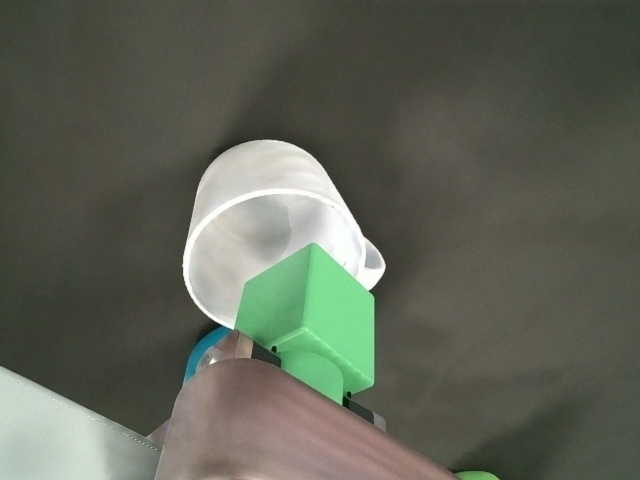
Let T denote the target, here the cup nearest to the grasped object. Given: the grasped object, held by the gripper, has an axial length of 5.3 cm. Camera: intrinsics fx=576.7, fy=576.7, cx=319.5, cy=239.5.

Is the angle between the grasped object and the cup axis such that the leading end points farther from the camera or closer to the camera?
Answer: closer

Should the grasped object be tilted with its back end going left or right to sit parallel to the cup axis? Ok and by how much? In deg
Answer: right, 14 deg

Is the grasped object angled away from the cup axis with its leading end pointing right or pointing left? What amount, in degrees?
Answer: right, 14 deg

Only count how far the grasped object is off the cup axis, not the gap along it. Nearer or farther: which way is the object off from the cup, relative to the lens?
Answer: Farther

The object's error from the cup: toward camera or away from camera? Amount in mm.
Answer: Away from camera, 1.3 mm.
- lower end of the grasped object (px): (309, 289)
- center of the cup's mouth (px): (276, 267)
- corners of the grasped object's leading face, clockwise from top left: (242, 282), (314, 238), (376, 296), (305, 332)
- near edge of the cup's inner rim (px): (260, 194)
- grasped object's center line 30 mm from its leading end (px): (300, 363)
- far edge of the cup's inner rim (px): (290, 328)
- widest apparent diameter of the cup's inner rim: 173 px
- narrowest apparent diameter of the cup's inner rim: 135 px
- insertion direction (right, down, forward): [-0.17, -0.56, 0.81]
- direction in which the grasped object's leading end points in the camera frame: [0.07, -0.66, 0.75]
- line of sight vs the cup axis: 37 deg
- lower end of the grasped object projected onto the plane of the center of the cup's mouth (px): (303, 264)
